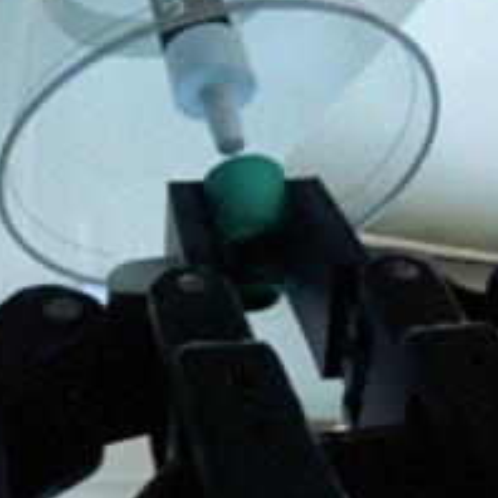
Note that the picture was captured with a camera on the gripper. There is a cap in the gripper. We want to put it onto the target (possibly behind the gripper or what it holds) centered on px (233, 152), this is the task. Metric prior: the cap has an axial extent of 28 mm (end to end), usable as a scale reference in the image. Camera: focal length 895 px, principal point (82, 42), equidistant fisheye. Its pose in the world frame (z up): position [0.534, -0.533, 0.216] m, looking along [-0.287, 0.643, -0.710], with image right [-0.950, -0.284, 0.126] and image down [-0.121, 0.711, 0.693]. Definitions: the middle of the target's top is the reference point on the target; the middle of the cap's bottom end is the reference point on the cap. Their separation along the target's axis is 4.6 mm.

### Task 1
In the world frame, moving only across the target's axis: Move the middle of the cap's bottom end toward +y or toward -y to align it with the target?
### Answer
-y
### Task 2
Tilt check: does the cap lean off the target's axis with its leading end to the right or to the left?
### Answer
Right
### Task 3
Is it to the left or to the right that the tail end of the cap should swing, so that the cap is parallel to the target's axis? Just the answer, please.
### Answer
Right
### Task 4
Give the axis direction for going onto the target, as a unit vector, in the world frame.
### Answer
[0.00, 0.00, -1.00]
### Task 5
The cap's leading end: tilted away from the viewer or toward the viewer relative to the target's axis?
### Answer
Away
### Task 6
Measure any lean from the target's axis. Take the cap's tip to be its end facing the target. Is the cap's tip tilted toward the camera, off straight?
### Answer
No.
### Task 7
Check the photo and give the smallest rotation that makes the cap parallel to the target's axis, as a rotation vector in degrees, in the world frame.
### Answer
[-3, -10, 0]
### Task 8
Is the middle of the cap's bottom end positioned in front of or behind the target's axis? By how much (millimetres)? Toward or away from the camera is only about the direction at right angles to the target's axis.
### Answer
4.4 mm behind
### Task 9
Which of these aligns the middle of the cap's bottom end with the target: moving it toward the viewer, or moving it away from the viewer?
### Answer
Toward
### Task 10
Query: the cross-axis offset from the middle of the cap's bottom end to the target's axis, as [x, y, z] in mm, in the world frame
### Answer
[2.3, -3.8, 0.0]
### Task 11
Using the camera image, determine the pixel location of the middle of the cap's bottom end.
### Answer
(241, 183)
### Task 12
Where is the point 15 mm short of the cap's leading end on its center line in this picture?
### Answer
(248, 243)
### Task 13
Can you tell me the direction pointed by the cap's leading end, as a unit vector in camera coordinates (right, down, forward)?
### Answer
[0.03, -0.62, 0.78]
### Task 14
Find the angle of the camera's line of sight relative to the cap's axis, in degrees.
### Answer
48
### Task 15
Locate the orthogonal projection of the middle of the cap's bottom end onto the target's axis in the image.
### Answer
(239, 170)
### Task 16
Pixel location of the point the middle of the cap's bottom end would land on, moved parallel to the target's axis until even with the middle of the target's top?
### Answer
(236, 165)
